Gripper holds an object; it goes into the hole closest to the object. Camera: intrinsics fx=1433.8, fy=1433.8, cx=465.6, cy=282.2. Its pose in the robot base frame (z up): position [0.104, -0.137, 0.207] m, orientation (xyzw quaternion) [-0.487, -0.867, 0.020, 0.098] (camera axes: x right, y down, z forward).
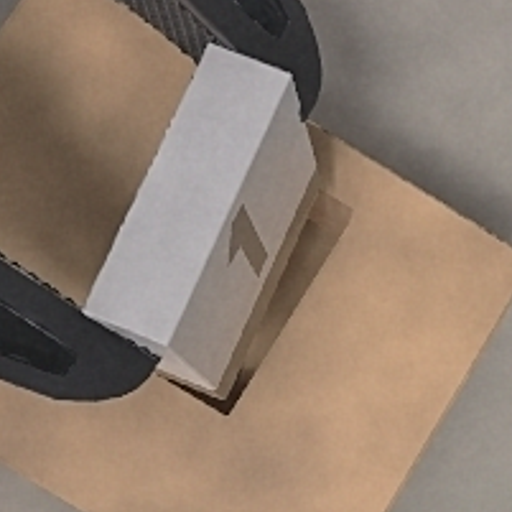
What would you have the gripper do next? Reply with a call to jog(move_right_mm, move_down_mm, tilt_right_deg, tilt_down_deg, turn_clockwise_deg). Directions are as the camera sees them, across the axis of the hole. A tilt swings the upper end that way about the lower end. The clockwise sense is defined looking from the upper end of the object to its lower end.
jog(1.5, 0.4, 8, 5, 8)

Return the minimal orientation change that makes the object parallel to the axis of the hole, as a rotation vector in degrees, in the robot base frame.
[-9, 0, 0]

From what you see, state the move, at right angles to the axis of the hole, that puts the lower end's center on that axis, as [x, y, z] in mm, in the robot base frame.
[-0.4, 1.5, 0.0]

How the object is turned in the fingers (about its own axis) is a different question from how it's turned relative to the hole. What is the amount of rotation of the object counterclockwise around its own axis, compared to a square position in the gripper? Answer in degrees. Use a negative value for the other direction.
8

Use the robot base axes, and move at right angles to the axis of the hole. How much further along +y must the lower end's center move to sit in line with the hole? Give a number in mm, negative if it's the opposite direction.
2

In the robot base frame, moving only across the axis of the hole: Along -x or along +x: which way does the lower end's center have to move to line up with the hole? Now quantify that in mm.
0 mm

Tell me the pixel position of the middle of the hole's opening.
x=257, y=290

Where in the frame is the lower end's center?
x=243, y=279

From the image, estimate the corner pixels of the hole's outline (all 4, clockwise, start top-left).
x=285, y=167, x=356, y=211, x=227, y=417, x=153, y=372

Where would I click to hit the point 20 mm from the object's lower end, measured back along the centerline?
x=215, y=233

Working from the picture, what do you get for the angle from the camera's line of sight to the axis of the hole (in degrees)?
7

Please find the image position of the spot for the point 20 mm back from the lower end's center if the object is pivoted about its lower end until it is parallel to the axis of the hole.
x=243, y=252
